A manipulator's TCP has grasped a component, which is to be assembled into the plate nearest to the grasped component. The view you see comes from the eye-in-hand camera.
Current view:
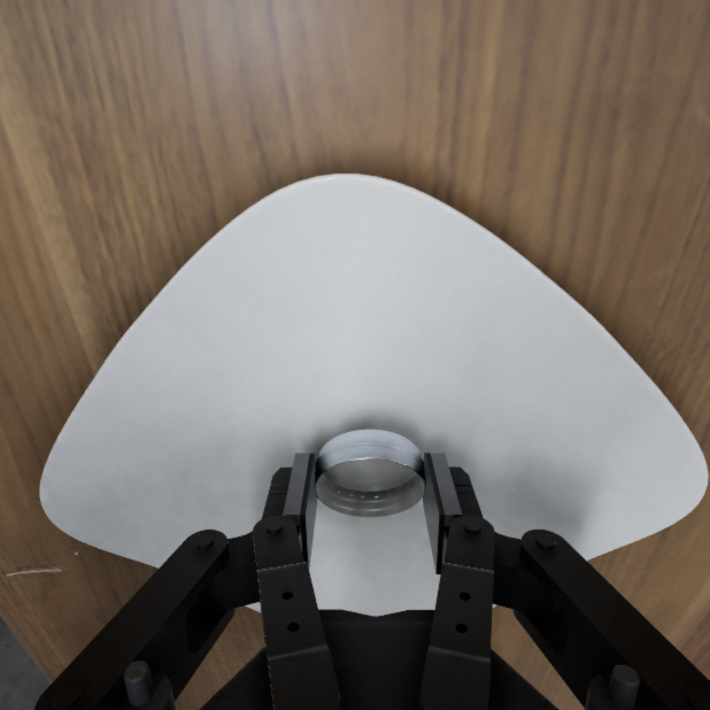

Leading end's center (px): [369, 458]
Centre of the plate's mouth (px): [366, 481]
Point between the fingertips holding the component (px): [369, 484]
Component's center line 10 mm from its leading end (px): [369, 482]
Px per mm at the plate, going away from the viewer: 1.7
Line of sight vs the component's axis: 56 degrees
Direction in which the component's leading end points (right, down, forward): [0.02, -0.73, 0.69]
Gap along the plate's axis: 7.2 mm
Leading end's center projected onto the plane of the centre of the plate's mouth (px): [369, 444]

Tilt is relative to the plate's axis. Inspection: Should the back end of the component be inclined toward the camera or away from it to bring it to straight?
The back end should be inclined 9° toward the camera.

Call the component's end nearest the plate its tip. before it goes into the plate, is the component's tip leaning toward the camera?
yes

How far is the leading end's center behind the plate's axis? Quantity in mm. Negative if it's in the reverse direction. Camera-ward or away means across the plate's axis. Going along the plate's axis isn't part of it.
-20.9

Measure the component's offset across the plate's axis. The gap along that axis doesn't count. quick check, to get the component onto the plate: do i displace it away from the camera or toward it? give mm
away from the camera, 20.9 mm
